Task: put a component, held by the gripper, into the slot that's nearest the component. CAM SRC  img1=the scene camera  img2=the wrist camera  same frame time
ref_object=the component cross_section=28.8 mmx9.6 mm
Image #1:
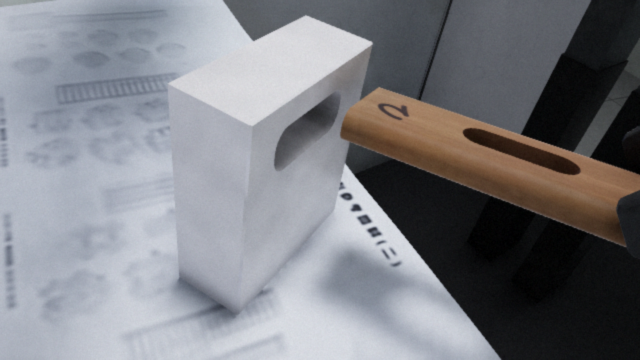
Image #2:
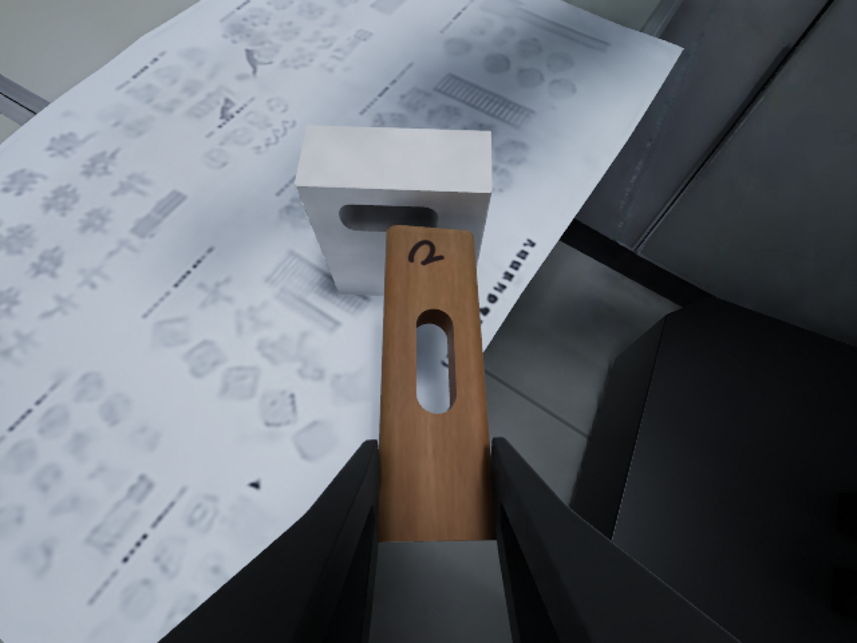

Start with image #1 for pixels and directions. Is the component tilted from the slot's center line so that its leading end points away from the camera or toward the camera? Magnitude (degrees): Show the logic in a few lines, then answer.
If it were straight, the component would be seen about 72° from end-on
It's seen about 73° from end-on
Its rear end leans 73 - 72 = 1° away from the camera, so its leading end points toward the camera
So: Toward, 1°
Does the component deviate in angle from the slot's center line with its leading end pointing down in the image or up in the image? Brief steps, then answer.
Leading end at [361, 111]
50 mm back along its center line: [533, 173]
If it were straight, that would be at [527, 187]
The difference has a component of 15.8 px up in the image
At about 3.88 px/mm, that's 15.8 / 3.88 = 4.1 mm
Its rear end leans asin(4.1 / 50) = 5° that way, so its leading end points down in the image
So: Down
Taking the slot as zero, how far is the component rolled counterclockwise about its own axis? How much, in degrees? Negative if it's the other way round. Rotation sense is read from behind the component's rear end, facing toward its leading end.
-8
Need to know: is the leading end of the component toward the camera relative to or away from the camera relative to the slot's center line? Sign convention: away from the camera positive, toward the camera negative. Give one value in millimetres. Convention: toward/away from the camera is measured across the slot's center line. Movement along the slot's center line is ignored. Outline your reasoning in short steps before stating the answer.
Image #1: leading end at [361, 111], slot at [309, 129]
Image #2: leading end at [430, 237], slot at [389, 219]
Let g be the gap along the axis, d the offset away from image #1's camera, and s the offset downward in image #1
s ≈ -10.9 mm
In image #1 it looks 11.5 mm out along the axis: 0.93 g + 0.38 d + 0.02 s = 11.5
In image #2 it looks 13.8 mm across the axis (right is positive): 0.88 d - 0.47 s = 13.8
Solving: g = 8.6 mm, d = 9.9 mm
So: 9.9
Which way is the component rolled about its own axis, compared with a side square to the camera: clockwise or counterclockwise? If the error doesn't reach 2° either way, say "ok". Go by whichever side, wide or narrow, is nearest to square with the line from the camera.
Counterclockwise
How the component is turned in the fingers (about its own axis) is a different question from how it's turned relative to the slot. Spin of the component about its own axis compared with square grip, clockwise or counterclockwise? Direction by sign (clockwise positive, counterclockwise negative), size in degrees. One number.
9
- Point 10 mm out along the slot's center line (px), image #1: [339, 144]
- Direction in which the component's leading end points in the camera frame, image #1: [-0.88, -0.37, 0.31]
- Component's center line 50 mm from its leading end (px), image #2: [433, 383]
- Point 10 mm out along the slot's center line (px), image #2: [386, 244]
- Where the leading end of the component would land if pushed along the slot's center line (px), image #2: [431, 215]
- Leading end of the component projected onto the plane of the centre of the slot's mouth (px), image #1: [336, 100]
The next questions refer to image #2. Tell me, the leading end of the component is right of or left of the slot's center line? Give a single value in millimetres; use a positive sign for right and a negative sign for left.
14.1
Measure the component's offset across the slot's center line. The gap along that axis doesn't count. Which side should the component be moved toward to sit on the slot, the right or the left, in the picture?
left
